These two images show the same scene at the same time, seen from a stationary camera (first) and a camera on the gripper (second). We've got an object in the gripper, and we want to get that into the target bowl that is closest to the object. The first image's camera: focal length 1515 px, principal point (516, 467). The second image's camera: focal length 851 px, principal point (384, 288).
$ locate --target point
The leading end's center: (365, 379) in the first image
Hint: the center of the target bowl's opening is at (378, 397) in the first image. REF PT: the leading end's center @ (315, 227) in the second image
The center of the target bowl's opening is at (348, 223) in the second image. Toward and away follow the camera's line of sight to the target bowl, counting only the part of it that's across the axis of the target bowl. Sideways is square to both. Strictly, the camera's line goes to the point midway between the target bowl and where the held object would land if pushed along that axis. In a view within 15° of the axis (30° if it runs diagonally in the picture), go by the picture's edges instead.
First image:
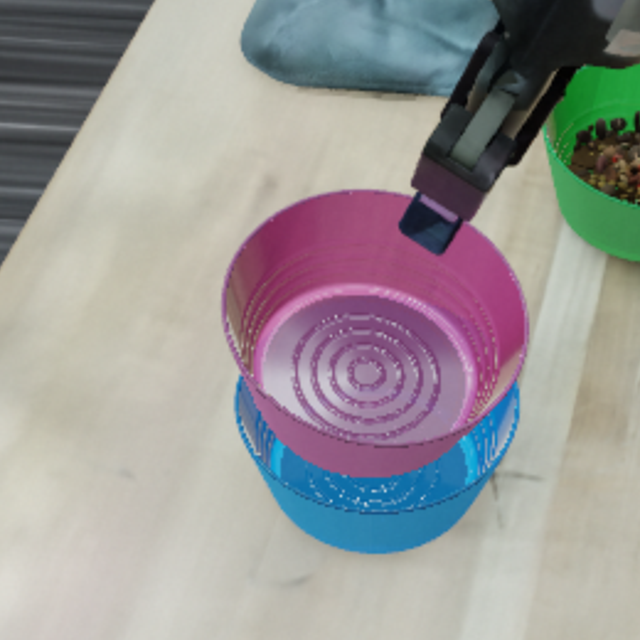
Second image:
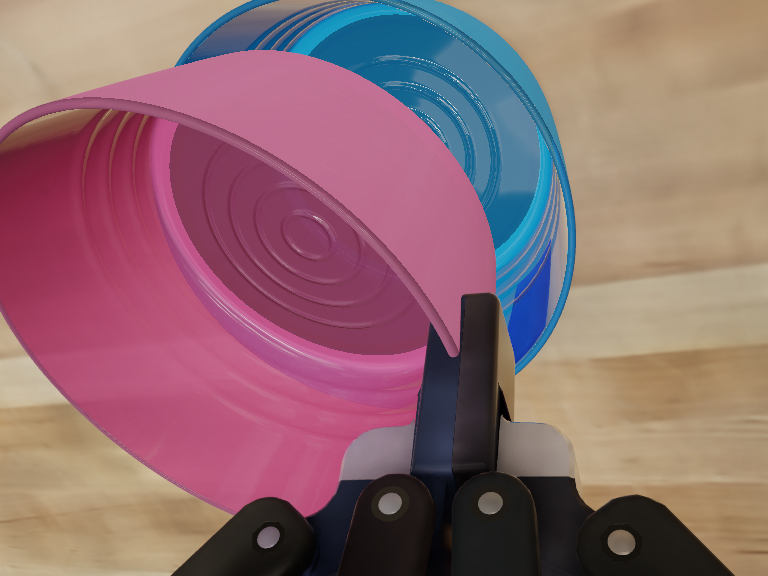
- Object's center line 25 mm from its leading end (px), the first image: (372, 346)
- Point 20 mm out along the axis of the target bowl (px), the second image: (316, 259)
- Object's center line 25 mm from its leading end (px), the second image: (265, 289)
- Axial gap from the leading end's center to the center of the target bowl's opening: 12 mm
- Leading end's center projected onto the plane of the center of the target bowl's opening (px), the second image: (335, 206)
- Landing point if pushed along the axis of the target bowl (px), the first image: (364, 398)
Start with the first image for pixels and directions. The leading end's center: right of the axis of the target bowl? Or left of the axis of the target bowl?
Left
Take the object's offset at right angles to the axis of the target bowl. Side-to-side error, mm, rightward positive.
-6 mm
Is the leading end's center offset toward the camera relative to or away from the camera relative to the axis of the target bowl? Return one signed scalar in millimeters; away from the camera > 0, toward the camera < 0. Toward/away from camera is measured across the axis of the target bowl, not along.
0
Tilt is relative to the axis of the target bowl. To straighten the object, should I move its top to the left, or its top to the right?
Top to the left
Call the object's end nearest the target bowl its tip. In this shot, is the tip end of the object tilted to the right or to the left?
It's tilted to the left.
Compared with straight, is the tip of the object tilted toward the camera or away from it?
The tip is tilted 8° away from the camera.
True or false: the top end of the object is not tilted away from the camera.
True
